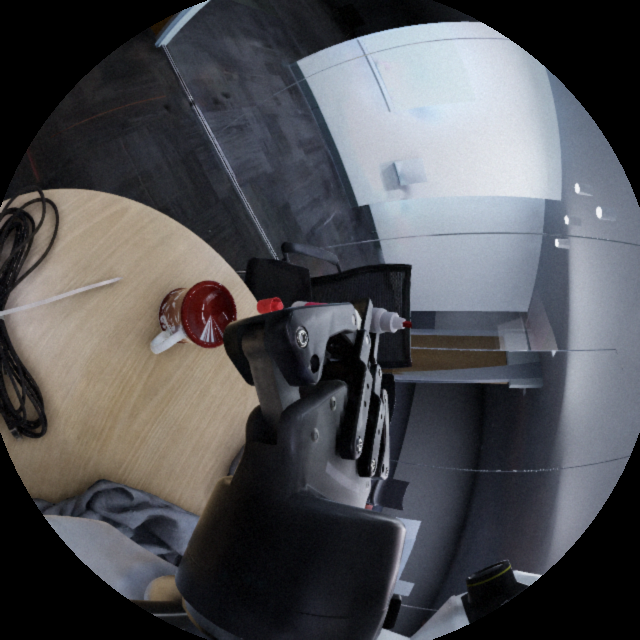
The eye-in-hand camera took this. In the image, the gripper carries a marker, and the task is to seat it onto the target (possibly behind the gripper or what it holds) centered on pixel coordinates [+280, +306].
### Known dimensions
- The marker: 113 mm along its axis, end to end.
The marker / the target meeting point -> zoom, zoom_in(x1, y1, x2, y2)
zoom_in(250, 270, 350, 370)
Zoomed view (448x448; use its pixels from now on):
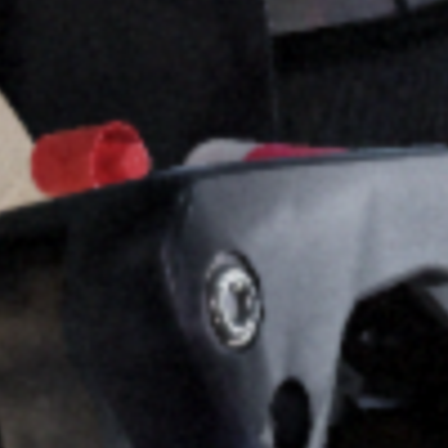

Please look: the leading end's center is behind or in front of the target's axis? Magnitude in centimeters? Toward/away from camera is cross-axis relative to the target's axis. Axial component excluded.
in front, 0.62 cm

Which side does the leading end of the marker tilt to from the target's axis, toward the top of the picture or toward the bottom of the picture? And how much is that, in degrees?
up, 5°

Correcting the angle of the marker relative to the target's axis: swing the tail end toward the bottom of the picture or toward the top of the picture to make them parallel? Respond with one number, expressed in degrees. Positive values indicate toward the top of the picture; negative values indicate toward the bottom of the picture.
+5

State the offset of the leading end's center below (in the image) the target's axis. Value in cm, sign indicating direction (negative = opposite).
+0.52

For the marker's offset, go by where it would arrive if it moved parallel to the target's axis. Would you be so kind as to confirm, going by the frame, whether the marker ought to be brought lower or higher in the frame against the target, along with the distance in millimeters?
Higher, 5.2 mm
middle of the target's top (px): [137, 162]
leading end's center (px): [212, 184]
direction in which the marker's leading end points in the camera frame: [-0.68, -0.10, 0.72]
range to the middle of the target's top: 23.7 cm
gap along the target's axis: 2.55 cm
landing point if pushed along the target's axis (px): [120, 187]
